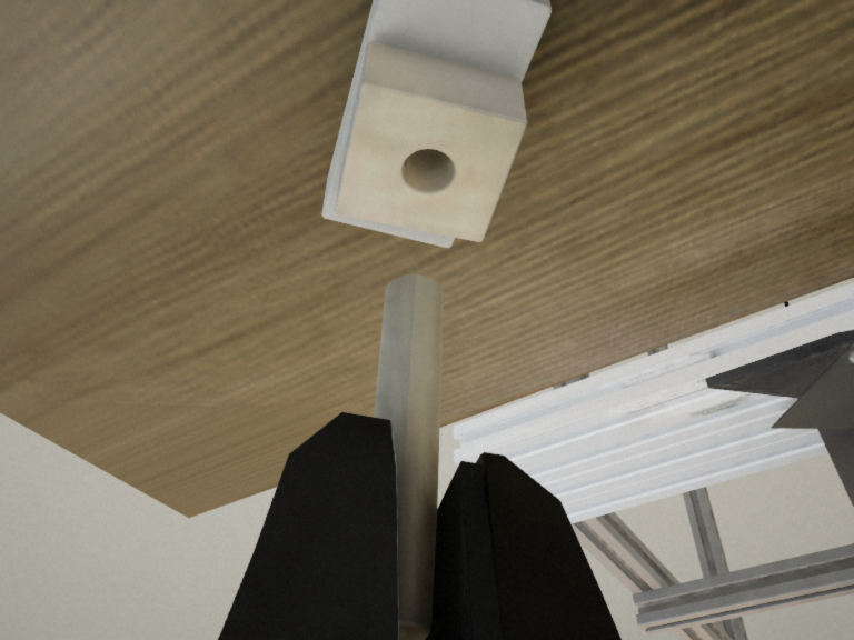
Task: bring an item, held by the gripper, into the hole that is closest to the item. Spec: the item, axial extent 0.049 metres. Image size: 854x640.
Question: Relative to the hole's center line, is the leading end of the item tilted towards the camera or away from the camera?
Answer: towards
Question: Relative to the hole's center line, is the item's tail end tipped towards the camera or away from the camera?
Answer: away
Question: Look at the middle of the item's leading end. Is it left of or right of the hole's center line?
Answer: left
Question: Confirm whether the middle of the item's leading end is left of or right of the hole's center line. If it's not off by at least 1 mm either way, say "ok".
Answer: left
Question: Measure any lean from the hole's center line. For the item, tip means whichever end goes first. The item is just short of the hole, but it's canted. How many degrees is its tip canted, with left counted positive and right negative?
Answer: -1.6°
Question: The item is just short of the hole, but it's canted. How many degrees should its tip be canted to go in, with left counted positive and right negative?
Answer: +1.6°
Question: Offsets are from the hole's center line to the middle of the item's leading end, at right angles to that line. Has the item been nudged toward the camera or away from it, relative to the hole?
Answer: Toward it
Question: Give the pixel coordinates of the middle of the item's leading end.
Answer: x=414, y=293
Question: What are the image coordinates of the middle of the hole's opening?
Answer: x=428, y=172
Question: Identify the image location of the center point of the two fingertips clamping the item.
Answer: x=404, y=487
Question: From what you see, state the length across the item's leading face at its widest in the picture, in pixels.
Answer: 58 px
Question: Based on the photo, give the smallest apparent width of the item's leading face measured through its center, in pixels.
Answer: 37 px
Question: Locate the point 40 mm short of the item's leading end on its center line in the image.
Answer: x=398, y=554
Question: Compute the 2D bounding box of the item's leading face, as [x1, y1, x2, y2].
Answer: [385, 273, 443, 311]
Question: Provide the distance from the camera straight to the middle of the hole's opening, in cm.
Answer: 14.3 cm
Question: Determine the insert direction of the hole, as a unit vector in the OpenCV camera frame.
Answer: [0.01, -0.73, 0.68]
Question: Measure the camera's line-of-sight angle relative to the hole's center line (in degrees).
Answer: 36.2°
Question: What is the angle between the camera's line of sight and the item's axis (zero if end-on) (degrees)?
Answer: 50.2°
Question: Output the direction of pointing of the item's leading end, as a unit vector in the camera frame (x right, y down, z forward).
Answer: [0.04, -0.79, 0.61]
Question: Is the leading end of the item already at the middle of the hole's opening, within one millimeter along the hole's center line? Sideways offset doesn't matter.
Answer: no
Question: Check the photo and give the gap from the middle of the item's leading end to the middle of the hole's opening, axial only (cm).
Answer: 3.49 cm
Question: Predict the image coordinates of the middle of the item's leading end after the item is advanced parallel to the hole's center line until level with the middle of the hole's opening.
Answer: x=418, y=156
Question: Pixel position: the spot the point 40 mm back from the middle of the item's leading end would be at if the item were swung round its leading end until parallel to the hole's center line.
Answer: x=408, y=542
